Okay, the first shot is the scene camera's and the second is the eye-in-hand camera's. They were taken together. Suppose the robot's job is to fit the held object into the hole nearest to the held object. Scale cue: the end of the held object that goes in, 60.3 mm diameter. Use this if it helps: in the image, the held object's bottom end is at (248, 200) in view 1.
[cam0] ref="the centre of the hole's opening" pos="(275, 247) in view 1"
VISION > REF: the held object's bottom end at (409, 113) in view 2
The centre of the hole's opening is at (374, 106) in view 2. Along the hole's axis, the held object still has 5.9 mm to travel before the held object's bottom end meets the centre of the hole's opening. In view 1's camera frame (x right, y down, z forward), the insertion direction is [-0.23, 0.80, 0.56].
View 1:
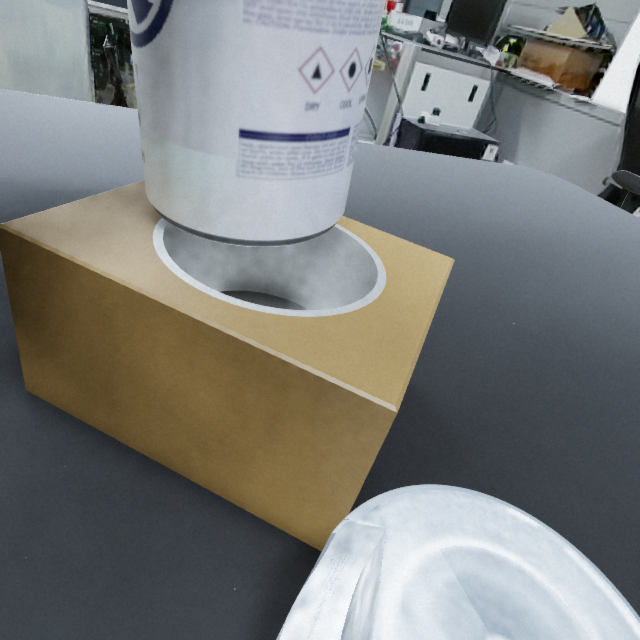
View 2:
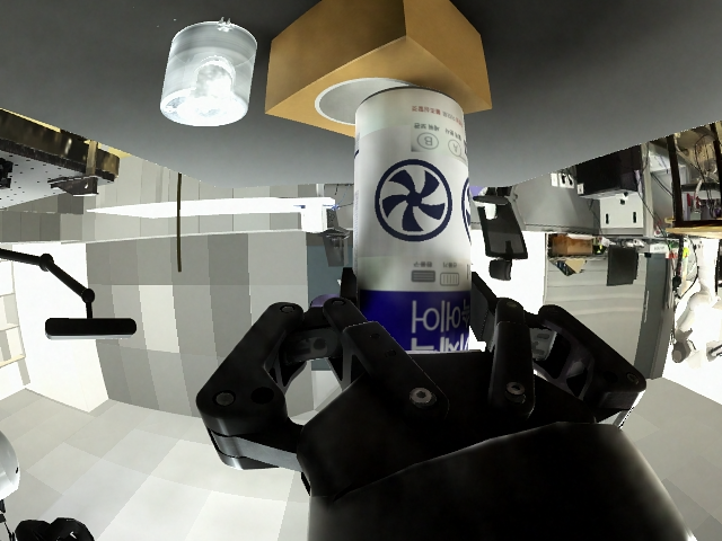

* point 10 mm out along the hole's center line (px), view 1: (281, 216)
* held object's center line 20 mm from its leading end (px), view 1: (252, 134)
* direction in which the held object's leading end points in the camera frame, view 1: [-0.15, 0.77, 0.62]
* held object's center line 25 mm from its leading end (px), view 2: (410, 152)
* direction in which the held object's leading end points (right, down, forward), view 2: [0.02, -1.00, 0.02]
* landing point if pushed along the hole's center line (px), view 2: (408, 104)
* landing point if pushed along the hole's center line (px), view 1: (246, 217)
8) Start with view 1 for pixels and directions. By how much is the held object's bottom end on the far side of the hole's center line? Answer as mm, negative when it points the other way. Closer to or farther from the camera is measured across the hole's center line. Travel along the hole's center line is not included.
17.0
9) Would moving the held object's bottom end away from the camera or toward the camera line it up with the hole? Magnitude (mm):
17.0 mm toward
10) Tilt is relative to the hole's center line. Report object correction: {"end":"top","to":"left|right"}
{"end":"top","to":"right"}
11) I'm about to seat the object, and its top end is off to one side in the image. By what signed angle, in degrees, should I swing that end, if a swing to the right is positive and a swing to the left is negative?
5°
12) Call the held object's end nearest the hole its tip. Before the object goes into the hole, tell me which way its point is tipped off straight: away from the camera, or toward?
Away
